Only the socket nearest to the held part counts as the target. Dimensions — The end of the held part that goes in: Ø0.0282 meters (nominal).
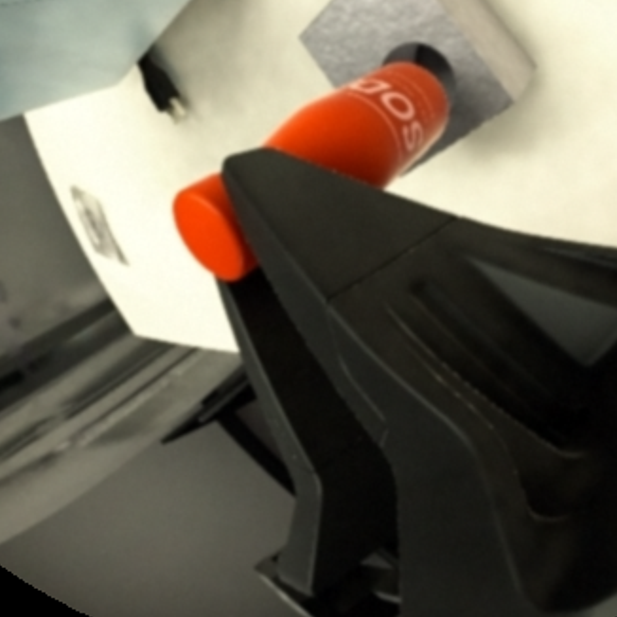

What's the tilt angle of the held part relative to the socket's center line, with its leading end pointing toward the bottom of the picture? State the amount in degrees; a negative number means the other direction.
0
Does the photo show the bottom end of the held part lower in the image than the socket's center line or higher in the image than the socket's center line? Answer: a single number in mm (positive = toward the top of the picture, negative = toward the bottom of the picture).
-0.4
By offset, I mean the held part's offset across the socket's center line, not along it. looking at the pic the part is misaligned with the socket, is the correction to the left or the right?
to the left
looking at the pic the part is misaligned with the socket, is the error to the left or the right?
to the right
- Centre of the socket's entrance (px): [416, 83]
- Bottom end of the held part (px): [408, 104]
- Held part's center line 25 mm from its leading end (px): [368, 133]
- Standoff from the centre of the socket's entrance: 20.3 mm
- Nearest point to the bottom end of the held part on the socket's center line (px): [390, 100]
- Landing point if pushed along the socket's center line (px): [432, 87]
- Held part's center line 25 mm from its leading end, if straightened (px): [369, 133]
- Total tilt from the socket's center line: 1°
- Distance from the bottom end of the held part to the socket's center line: 6.4 mm
